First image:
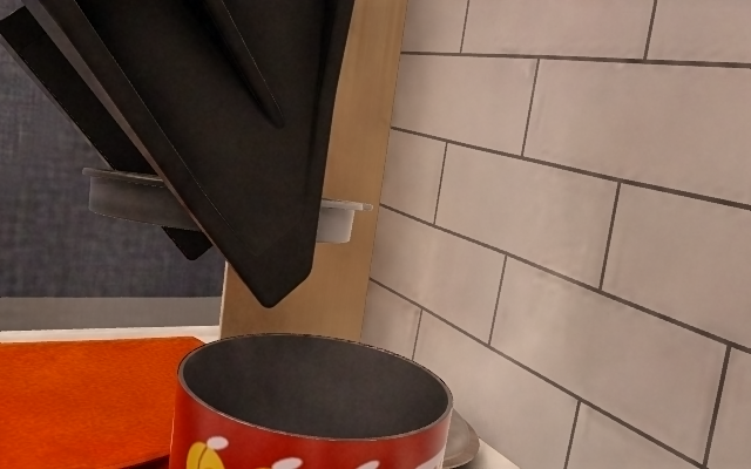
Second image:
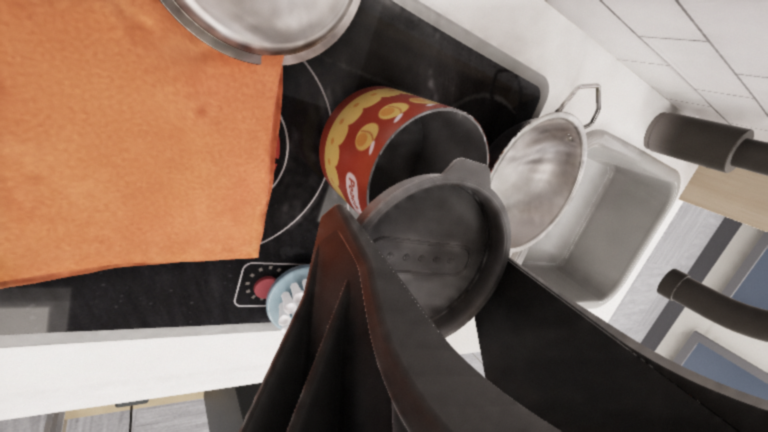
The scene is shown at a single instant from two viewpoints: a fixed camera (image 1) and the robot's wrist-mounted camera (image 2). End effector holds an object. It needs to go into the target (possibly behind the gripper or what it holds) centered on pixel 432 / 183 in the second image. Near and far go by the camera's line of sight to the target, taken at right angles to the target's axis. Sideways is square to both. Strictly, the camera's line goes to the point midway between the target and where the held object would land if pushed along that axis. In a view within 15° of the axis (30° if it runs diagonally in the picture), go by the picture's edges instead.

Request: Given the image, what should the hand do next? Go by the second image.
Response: Swing the object's rear end 7° away from the camera, pivoting on its leading end. Shift the object 25.9 mm up in the image and 13.3 mm away from the camera. Then guide it straight in.
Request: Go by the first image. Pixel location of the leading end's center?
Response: [223, 226]
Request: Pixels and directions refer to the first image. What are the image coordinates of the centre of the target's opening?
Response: [317, 378]
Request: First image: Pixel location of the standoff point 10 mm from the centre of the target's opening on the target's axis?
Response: [323, 338]
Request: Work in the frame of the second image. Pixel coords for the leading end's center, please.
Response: [419, 256]
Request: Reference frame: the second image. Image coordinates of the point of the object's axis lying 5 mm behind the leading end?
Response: [426, 262]
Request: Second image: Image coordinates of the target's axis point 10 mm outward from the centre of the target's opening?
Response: [446, 191]
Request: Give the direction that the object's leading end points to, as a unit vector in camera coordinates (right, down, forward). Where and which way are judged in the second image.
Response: [-0.42, -0.37, 0.83]
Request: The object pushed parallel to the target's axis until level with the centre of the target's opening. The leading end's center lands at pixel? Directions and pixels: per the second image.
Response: [377, 217]
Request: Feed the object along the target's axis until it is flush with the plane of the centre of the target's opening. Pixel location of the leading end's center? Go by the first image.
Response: [209, 350]
